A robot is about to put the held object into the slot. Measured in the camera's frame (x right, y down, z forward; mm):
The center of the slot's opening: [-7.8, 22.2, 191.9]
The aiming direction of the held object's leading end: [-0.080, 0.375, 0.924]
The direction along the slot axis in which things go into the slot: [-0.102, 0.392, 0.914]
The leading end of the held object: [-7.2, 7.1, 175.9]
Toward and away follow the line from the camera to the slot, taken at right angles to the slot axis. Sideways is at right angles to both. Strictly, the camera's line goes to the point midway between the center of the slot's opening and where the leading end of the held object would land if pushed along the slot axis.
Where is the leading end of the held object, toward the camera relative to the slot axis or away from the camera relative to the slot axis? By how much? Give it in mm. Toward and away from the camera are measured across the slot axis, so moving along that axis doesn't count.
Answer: Away, 7 mm

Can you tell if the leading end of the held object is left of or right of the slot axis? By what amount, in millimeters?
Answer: Left, 3 mm

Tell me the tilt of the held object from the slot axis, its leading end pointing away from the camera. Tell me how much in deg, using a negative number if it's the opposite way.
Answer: +1.3

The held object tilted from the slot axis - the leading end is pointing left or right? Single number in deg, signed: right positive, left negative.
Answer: +1.0
